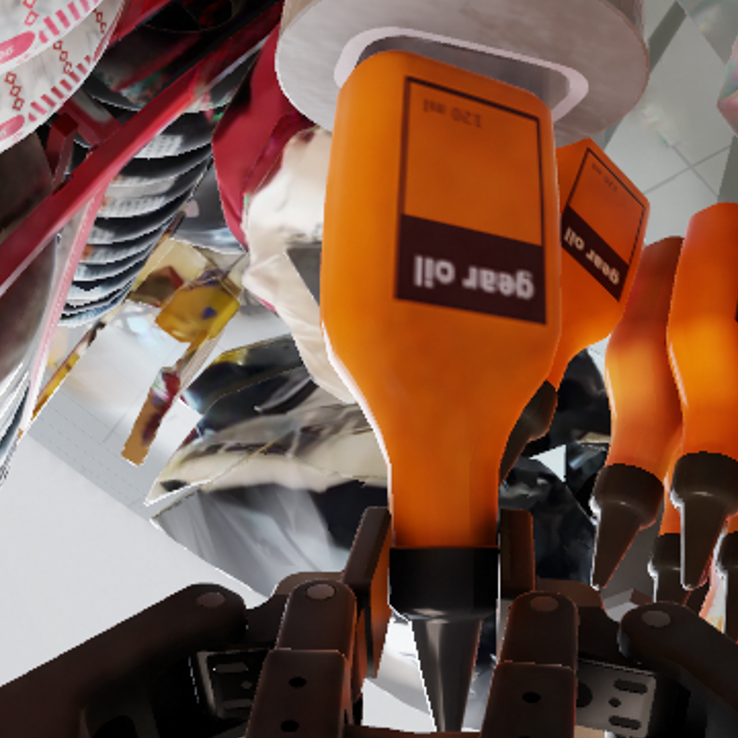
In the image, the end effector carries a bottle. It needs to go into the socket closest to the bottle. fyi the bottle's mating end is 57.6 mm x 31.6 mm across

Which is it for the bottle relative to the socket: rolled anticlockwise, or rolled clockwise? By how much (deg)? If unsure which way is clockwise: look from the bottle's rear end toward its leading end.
clockwise, 7 degrees
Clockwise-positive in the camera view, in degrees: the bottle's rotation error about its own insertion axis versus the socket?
7°
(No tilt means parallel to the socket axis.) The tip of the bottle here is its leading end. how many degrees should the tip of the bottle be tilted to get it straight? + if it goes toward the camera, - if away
+5°
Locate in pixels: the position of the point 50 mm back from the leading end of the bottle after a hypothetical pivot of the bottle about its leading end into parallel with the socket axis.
[441, 273]
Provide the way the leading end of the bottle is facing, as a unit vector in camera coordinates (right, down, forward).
[-0.02, -0.97, 0.23]
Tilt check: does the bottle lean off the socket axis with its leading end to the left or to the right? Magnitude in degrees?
left, 1 degree
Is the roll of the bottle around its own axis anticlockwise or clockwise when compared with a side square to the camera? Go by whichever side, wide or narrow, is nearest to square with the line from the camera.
clockwise
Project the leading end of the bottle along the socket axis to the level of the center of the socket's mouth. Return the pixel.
[447, 82]
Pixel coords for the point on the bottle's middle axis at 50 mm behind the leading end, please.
[443, 267]
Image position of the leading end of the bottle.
[447, 96]
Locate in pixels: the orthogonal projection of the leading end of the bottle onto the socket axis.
[461, 95]
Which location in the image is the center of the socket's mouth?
[462, 82]
